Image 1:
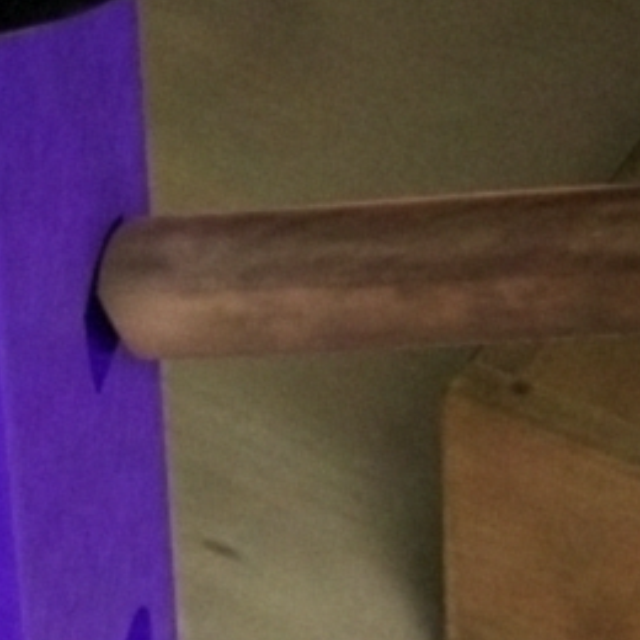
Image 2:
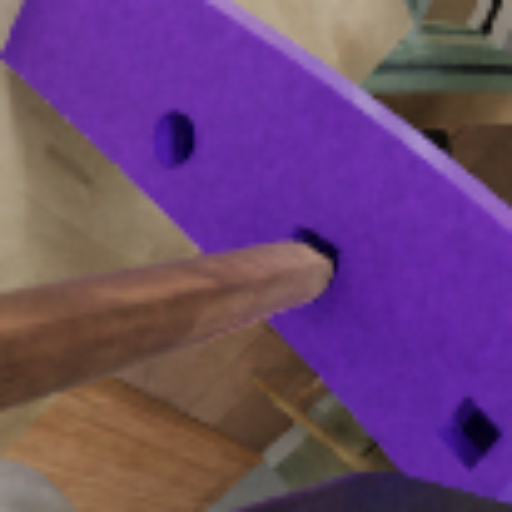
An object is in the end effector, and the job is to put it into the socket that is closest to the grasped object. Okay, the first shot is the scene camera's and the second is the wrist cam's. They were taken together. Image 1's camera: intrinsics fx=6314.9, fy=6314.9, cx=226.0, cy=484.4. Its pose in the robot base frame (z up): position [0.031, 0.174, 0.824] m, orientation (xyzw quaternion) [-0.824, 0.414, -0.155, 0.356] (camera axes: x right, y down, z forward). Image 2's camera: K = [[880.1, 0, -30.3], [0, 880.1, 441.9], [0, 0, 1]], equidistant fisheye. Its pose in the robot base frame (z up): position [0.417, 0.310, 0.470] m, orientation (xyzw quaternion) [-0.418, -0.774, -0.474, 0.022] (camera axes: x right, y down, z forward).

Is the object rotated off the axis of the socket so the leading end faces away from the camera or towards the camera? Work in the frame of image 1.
Away
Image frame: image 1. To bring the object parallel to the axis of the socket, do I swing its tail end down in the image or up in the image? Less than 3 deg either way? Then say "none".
Down
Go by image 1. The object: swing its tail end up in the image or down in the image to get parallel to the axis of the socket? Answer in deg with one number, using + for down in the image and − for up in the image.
+9
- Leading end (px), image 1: (126, 289)
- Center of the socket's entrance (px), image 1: (106, 304)
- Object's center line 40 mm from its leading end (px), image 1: (463, 274)
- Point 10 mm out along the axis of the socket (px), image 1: (196, 316)
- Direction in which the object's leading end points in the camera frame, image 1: [-0.89, 0.02, 0.45]
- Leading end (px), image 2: (304, 270)
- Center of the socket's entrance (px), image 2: (307, 263)
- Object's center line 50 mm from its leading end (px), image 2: (224, 288)
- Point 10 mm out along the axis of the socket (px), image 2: (283, 261)
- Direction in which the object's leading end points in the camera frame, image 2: [0.64, -0.24, 0.73]
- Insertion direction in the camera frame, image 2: [0.84, -0.09, 0.54]
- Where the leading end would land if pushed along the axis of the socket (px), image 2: (309, 271)
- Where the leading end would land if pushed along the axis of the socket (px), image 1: (108, 286)
